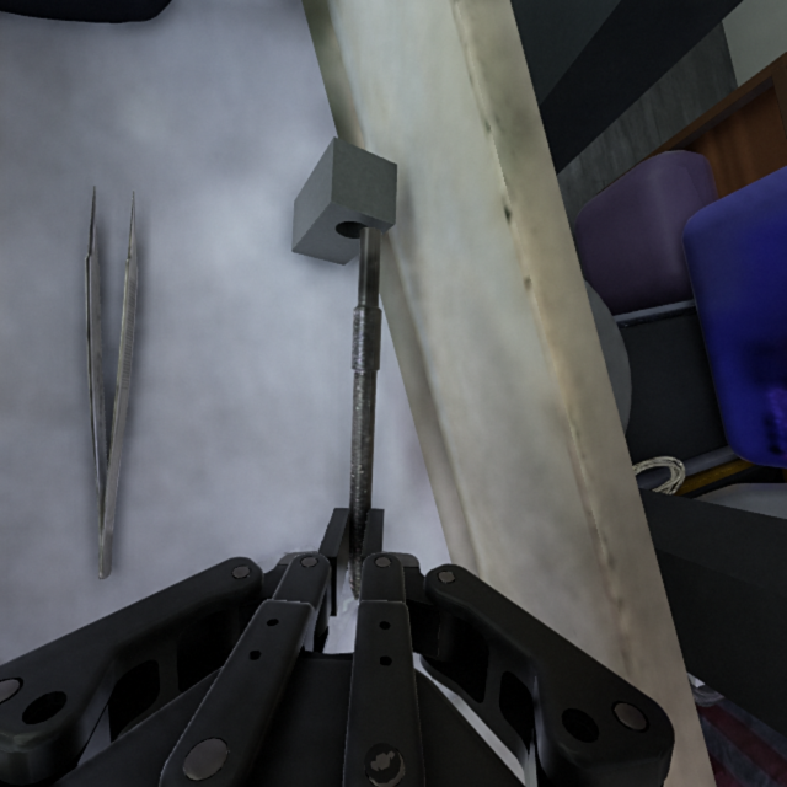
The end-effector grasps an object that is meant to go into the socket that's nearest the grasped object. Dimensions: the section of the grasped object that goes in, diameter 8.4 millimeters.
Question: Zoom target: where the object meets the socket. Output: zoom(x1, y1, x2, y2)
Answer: zoom(300, 190, 430, 320)
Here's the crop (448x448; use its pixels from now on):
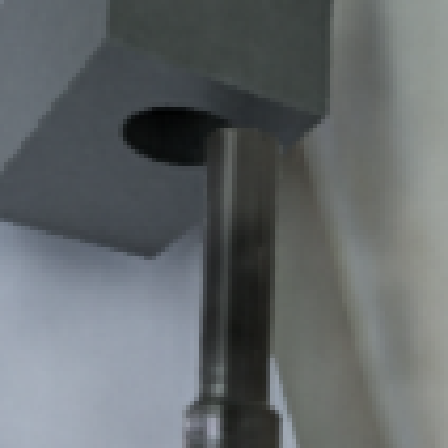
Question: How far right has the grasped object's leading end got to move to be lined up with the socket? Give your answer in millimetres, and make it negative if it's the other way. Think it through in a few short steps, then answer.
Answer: Leading end at x=243, y=140, socket at x=181, y=137
Gap along the axis ≈ 2.9 mm
Pushed straight in, it lands at x=244, y=115
Its miss has a component of 62.3 px right
Scale that way ≈ 8.75 px/mm
Offset = 62.3 / 8.75 = 7.1 mm
So: -7.1
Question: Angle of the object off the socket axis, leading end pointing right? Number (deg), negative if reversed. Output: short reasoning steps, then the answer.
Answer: Leading end at x=243, y=140
30 mm back along its center line: x=232, y=412
If it were straight, that would be at x=233, y=403
The difference has a component of 0.6 px right
At about 8.88 px/mm, that's 0.6 / 8.88 = 0.1 mm
Its back end leans asin(0.1 / 30) = 0° that way
So: 0
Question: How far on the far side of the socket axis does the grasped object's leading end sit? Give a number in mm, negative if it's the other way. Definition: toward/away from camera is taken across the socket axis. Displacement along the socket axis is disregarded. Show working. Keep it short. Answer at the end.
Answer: Leading end at x=243, y=140, socket at x=181, y=137
Gap along the axis ≈ 2.9 mm
Pushed straight in, it lands at x=244, y=115
Its miss has a component of 27.7 px to the near side
Scale that way ≈ 4.39 px/mm
Offset = 27.7 / 4.39 = 6.3 mm
So: -6.3
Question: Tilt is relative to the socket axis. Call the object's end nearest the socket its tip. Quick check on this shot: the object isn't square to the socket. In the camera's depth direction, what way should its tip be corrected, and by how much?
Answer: Away from the camera, 8°
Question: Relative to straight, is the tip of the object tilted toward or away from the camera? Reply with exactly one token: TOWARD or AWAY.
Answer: TOWARD
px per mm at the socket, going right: 8.6
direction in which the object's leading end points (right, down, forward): [0.05, -1.00, -0.08]
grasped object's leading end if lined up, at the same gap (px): x=180, y=161
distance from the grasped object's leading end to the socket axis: 9.5 mm
